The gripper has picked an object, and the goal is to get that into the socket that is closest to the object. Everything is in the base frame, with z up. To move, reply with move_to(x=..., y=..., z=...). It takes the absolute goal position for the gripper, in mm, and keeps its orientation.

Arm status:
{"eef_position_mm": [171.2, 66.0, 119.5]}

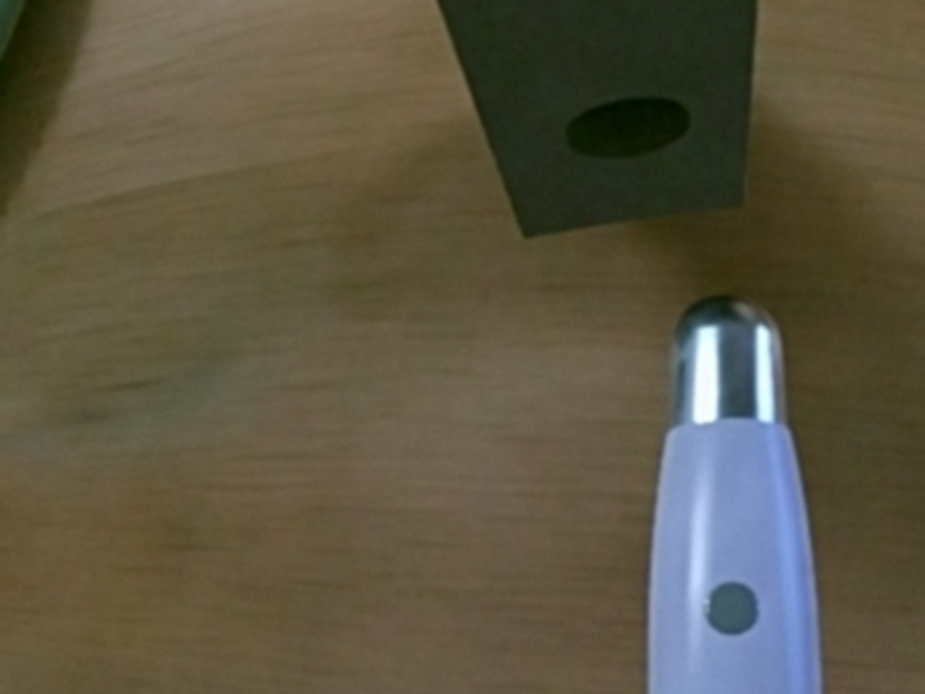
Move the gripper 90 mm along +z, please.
move_to(x=171.2, y=66.0, z=209.5)
